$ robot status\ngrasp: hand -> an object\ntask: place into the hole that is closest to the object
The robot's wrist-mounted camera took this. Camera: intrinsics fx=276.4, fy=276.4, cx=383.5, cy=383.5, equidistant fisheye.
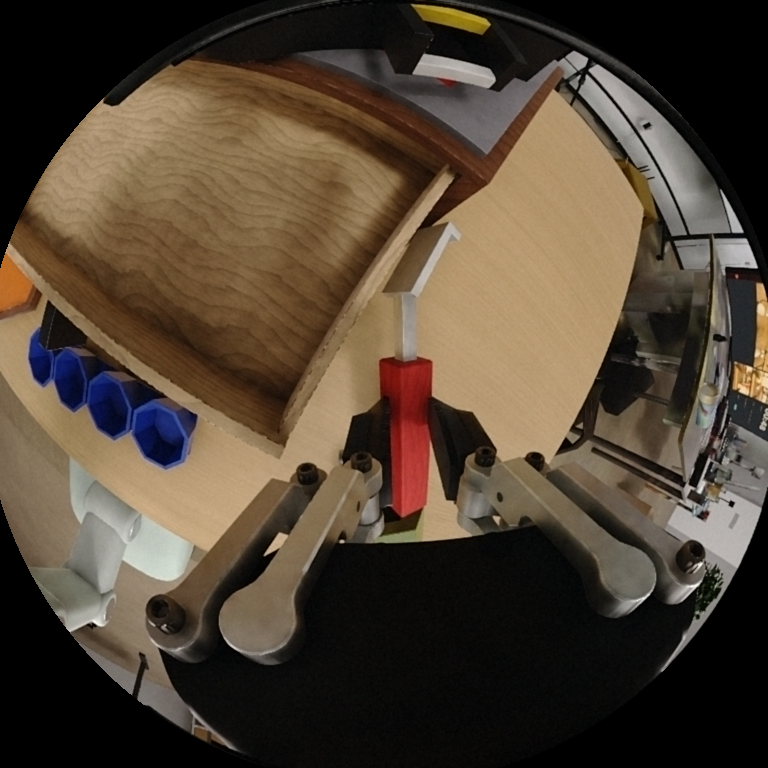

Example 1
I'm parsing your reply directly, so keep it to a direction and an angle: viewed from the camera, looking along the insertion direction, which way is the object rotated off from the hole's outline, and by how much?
counterclockwise 19°

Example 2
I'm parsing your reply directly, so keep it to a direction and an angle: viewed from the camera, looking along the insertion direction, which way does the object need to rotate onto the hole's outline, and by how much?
clockwise 19°

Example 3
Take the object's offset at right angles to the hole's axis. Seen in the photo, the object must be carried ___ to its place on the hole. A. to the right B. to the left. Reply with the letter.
B

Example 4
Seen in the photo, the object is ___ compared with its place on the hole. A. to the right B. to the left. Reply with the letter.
A

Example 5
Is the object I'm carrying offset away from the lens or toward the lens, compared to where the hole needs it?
It's offset toward the lens.

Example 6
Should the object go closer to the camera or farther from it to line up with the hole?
Farther

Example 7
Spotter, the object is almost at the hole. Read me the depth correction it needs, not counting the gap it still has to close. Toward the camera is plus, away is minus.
-8 mm

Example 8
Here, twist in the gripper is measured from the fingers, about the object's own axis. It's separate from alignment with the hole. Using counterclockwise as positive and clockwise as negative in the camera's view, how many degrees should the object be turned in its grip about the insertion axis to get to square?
-32°

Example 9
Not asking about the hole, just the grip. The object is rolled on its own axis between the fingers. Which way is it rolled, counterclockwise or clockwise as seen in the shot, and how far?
Counterclockwise, 32°

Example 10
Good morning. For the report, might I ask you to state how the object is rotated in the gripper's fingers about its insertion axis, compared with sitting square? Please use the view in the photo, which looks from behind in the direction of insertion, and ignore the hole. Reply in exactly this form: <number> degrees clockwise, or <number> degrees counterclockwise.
32 degrees counterclockwise

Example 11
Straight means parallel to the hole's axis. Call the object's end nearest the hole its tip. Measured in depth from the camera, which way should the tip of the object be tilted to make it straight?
Toward the camera
